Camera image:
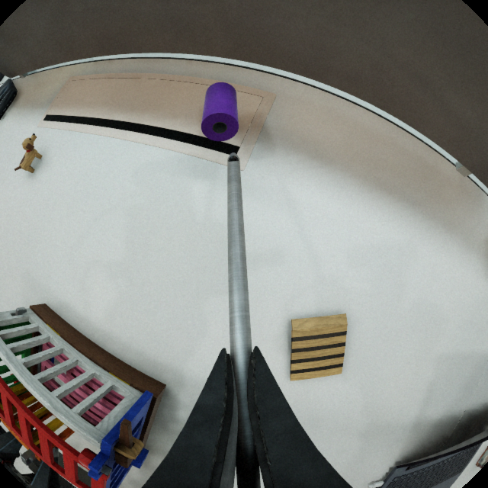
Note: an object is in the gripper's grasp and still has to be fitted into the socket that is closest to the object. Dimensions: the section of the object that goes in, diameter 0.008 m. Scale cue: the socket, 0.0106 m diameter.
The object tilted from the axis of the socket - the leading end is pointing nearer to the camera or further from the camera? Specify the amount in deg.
further, 11°
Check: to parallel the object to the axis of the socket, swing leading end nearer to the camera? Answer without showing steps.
yes
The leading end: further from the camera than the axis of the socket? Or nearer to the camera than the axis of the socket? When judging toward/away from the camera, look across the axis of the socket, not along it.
nearer
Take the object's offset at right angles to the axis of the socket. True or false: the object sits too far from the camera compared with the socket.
False
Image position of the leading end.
(233, 155)
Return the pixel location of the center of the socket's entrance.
(219, 127)
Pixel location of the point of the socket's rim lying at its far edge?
(220, 132)
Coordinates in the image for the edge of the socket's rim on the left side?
(213, 127)
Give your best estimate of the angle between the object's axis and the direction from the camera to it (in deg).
33°
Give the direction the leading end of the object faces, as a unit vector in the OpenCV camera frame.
[-0.05, -0.82, 0.57]
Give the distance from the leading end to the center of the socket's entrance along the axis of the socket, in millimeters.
34.5 mm
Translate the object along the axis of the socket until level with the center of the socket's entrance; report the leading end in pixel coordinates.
(232, 125)
